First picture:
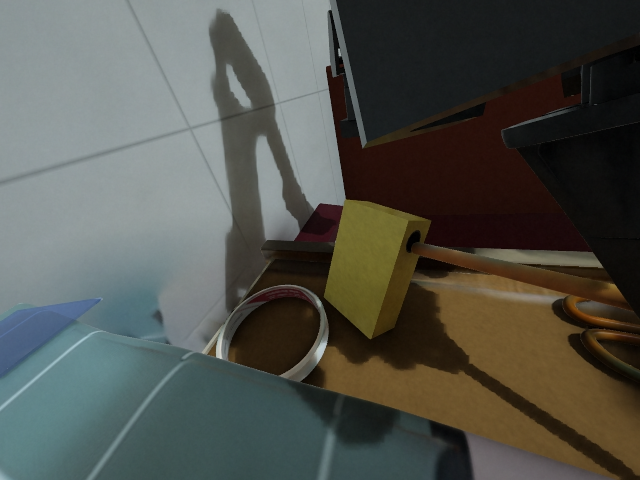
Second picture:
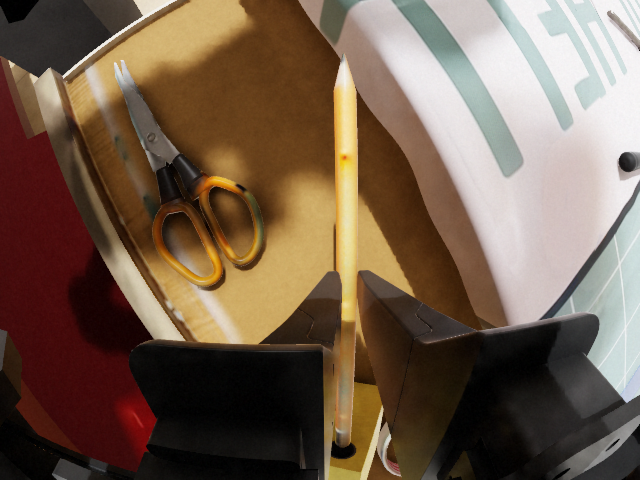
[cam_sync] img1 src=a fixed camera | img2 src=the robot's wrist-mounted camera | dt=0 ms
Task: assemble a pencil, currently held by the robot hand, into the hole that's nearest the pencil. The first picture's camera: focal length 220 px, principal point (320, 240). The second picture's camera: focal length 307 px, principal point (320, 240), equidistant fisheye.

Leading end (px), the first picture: (413, 247)
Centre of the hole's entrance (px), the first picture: (413, 241)
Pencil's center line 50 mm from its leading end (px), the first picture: (520, 273)
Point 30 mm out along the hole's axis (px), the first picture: (465, 262)
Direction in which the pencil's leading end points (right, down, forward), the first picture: [-0.62, -0.20, 0.76]
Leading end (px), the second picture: (342, 443)
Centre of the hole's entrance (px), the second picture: (341, 449)
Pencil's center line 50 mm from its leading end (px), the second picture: (345, 366)
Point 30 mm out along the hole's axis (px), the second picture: (346, 401)
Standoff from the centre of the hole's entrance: 0.1 cm
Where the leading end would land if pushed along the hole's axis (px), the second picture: (342, 444)
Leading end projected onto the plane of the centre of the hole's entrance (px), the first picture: (411, 246)
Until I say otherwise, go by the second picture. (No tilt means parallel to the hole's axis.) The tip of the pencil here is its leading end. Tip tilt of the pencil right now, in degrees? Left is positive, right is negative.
-3°
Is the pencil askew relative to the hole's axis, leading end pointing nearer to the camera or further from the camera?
Further
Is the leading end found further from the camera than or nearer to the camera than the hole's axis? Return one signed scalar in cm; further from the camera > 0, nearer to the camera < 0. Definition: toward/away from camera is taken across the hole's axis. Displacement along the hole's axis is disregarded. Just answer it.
0.3
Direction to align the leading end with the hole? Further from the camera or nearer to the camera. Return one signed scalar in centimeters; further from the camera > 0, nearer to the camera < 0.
-0.3
